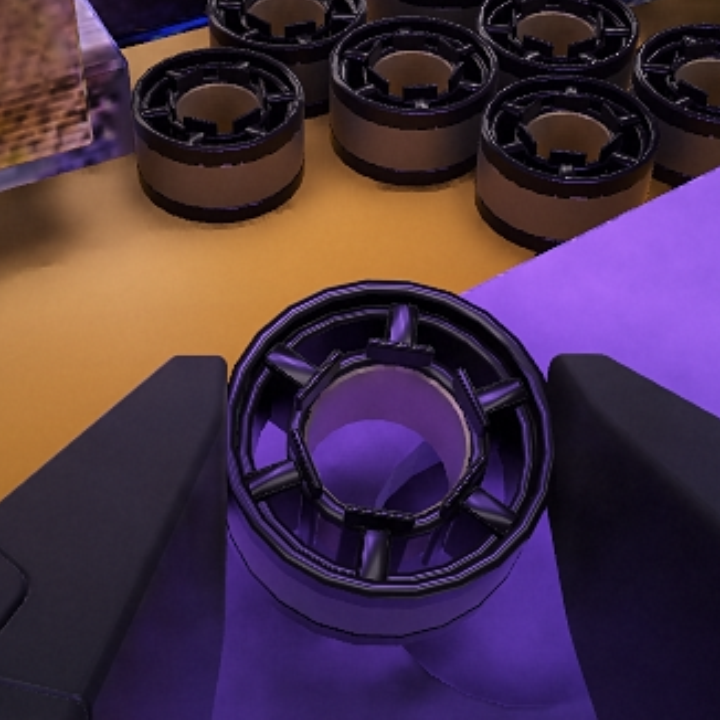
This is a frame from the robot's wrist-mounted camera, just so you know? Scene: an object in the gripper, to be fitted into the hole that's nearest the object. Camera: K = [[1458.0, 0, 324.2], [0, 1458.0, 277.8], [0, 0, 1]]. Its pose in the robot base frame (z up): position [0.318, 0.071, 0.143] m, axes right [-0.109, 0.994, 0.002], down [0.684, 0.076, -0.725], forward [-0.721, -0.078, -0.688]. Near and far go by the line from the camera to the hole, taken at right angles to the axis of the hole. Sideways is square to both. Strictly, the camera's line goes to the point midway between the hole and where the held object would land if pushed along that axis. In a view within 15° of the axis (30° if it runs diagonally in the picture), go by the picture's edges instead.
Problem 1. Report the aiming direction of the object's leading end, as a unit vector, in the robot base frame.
[-0.31, -0.08, -0.95]

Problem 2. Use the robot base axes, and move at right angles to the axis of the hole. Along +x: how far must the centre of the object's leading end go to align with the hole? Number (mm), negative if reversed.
0

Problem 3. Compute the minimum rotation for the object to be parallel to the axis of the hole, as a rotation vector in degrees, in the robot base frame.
[0, -1, 0]

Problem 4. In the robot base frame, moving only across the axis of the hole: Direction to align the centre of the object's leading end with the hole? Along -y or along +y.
+y

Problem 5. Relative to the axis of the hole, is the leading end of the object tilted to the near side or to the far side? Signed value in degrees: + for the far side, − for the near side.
+1

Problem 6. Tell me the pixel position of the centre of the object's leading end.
[375, 492]

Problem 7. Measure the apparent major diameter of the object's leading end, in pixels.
310 px

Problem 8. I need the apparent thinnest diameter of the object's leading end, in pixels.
292 px

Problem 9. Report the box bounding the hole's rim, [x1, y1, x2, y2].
[367, 418, 664, 706]

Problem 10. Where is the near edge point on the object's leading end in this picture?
[314, 633]

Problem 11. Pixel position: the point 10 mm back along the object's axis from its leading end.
[385, 448]

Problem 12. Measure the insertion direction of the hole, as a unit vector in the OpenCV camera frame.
[-0.06, 0.49, 0.87]

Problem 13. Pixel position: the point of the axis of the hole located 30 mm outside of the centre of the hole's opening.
[589, 422]

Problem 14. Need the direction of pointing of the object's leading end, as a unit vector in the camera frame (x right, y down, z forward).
[-0.05, 0.47, 0.88]

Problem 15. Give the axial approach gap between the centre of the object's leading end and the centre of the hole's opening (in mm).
12 mm

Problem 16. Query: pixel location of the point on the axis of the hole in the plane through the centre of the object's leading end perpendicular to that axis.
[540, 511]

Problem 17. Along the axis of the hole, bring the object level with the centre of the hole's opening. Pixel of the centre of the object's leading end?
[363, 538]

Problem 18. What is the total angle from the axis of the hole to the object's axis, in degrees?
1°
